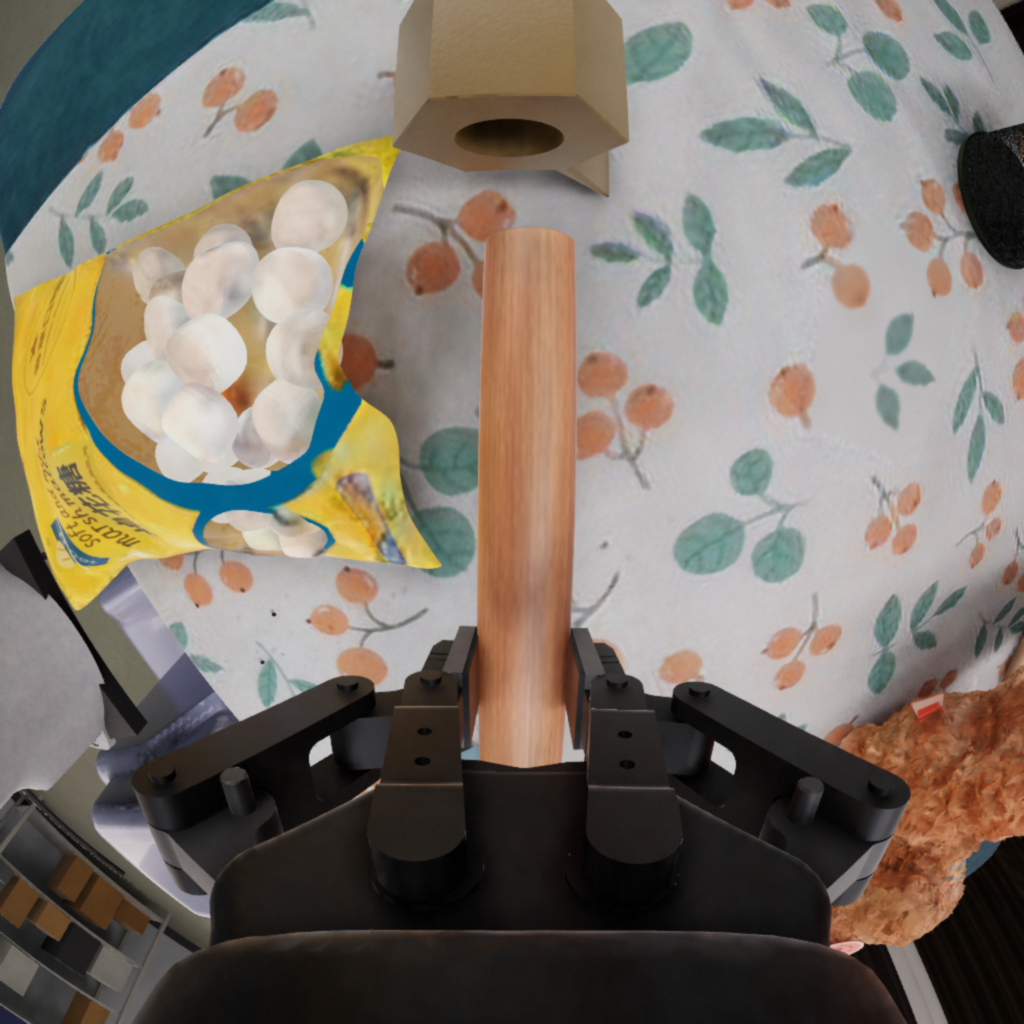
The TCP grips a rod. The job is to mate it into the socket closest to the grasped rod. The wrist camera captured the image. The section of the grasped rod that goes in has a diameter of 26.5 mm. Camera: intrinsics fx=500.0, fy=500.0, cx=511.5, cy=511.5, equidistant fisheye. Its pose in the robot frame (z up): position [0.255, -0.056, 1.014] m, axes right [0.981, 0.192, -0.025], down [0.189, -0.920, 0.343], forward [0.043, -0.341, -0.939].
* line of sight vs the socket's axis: 67.4°
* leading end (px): (530, 244)

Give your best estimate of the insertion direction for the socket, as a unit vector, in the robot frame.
[-0.19, 0.98, 0.00]
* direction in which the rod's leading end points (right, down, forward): [0.01, -0.99, -0.14]
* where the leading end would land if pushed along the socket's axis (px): (530, 142)
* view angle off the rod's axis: 67.5°

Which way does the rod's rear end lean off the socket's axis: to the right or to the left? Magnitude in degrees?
left, 0.5°
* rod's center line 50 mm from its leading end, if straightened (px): (529, 411)
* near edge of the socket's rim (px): (508, 118)
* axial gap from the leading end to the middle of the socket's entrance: 0.033 m

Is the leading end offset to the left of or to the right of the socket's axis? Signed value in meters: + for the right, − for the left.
0.006

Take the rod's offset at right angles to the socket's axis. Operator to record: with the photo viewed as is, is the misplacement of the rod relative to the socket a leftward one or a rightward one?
Rightward

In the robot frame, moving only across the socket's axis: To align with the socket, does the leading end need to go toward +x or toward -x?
-x
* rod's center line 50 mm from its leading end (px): (529, 413)

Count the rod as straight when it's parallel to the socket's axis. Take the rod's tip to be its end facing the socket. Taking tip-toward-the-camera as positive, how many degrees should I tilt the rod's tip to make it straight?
11.9 degrees

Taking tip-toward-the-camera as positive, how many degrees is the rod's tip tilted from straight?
-11.9 degrees
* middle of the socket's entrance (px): (509, 139)
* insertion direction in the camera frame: [0.00, -0.94, -0.34]

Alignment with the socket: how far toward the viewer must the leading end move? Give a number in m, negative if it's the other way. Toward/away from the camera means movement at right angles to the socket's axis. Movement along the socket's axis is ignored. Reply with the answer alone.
0.003

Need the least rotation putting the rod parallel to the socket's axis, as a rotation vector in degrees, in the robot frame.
[12, 2, 0]
